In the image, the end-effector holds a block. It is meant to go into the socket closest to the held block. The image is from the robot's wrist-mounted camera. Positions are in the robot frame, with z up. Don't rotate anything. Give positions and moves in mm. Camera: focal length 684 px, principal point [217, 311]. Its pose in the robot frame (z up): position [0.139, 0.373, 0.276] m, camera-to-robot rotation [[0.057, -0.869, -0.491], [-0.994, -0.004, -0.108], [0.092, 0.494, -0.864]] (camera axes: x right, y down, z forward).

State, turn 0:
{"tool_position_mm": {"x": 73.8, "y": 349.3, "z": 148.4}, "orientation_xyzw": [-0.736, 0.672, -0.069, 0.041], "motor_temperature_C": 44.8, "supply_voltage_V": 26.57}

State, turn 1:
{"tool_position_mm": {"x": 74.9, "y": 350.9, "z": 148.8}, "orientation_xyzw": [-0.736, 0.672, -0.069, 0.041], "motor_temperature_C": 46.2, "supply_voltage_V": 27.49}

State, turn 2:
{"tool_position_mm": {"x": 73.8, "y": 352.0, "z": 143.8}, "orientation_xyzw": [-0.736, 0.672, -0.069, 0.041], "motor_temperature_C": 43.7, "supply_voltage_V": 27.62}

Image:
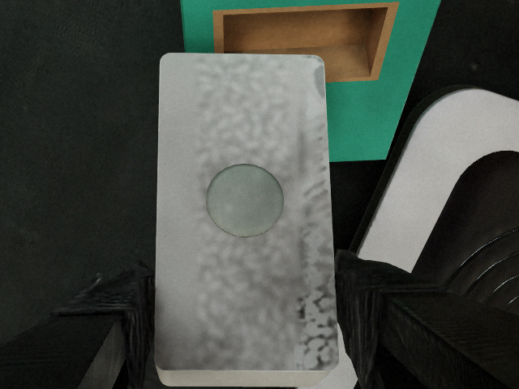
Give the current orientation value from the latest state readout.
[-0.736, 0.672, -0.069, 0.041]
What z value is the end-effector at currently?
143.8
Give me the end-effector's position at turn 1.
{"x": 74.9, "y": 350.9, "z": 148.8}
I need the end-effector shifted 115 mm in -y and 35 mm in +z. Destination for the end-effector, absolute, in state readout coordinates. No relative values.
{"x": 73.8, "y": 237.0, "z": 178.8}
